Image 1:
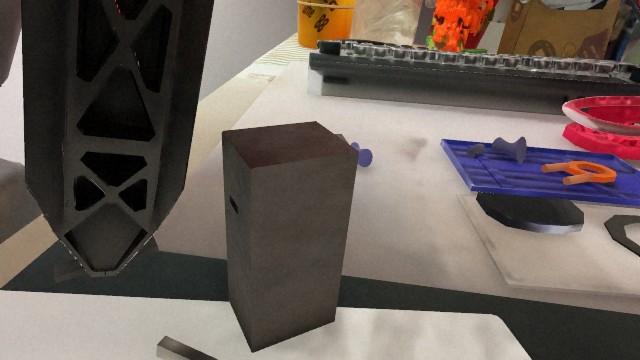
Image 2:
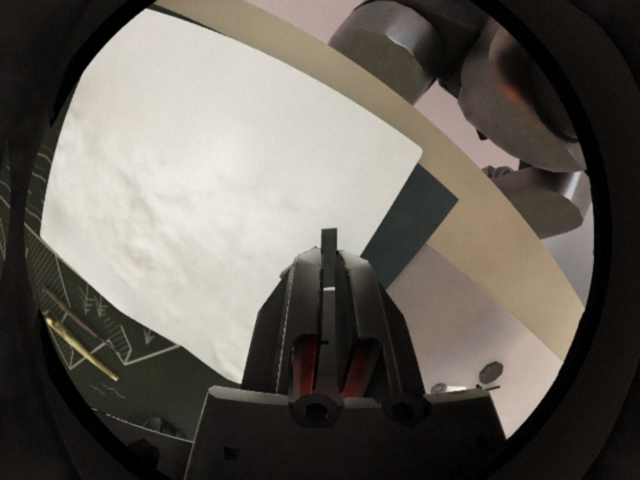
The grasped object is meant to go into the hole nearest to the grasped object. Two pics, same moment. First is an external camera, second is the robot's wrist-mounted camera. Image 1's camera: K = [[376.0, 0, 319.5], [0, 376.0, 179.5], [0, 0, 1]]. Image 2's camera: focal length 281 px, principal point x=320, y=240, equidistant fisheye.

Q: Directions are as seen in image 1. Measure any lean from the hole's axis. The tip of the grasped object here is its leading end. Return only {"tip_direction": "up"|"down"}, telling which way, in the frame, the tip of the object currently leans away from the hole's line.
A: {"tip_direction": "up"}

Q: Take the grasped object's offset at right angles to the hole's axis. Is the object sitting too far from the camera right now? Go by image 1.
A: Yes

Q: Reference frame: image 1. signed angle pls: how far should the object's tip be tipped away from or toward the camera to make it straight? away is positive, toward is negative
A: +2°

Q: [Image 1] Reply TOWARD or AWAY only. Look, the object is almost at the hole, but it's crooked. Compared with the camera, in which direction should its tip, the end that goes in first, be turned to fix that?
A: AWAY

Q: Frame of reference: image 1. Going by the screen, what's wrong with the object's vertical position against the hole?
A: It's low

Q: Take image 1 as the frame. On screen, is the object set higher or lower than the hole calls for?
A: lower

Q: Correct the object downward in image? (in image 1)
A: No
